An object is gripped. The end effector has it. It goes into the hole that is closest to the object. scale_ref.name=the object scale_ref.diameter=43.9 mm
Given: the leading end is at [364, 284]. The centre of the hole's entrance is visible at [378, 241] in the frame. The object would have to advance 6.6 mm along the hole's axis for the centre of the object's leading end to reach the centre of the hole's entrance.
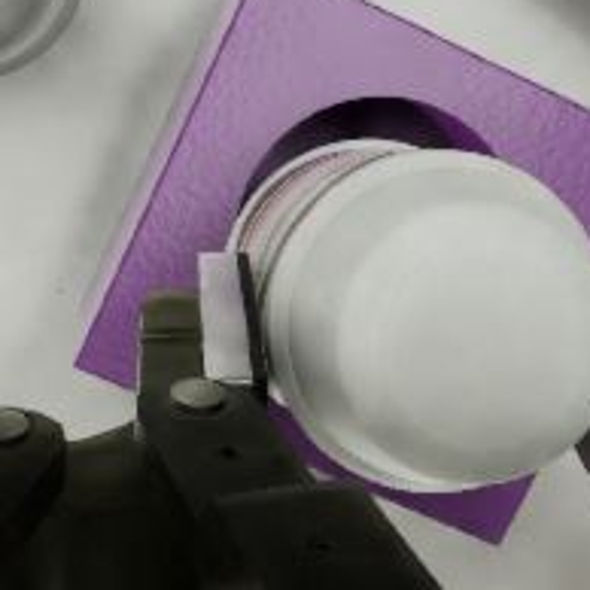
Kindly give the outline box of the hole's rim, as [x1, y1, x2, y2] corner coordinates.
[235, 97, 519, 379]
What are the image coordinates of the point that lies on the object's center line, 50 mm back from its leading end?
[438, 322]
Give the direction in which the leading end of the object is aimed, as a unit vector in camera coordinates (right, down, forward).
[-0.05, -0.08, 1.00]
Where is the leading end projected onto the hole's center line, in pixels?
[386, 249]
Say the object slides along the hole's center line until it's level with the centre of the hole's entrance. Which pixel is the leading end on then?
[357, 276]
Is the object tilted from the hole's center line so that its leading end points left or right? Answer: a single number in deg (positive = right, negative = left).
+1
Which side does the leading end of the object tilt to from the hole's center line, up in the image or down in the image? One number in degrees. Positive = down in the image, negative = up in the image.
+7
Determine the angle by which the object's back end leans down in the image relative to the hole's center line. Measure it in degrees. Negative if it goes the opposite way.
-7
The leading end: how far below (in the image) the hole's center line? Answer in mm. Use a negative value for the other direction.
+5.5
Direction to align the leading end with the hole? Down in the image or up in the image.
Up
